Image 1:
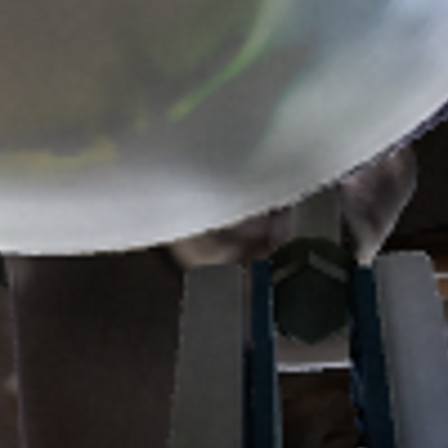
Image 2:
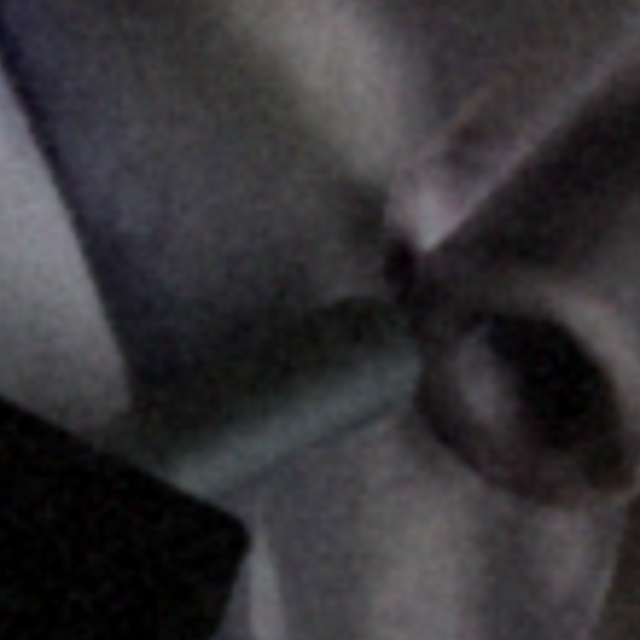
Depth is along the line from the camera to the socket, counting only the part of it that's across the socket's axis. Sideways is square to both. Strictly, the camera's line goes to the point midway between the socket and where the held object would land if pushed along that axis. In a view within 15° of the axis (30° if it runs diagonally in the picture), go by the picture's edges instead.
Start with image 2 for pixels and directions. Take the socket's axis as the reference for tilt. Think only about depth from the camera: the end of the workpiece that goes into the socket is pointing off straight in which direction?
Away from the camera
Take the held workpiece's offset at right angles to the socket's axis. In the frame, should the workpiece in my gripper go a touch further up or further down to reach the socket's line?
down
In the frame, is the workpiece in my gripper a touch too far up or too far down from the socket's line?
up
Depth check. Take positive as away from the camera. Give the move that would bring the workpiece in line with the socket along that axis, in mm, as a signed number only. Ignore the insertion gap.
-2
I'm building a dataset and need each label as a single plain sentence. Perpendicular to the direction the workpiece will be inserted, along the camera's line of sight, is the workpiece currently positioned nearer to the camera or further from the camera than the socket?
It is positioned further from the camera.
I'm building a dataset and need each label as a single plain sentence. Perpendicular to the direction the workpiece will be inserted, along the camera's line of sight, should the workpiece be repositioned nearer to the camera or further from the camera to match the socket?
It should be repositioned nearer to the camera.
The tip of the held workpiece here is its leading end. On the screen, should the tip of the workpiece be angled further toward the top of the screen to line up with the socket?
Yes
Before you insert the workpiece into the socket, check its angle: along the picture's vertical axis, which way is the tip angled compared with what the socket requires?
Down
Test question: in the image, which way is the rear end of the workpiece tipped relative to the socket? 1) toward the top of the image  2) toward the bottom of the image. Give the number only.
1
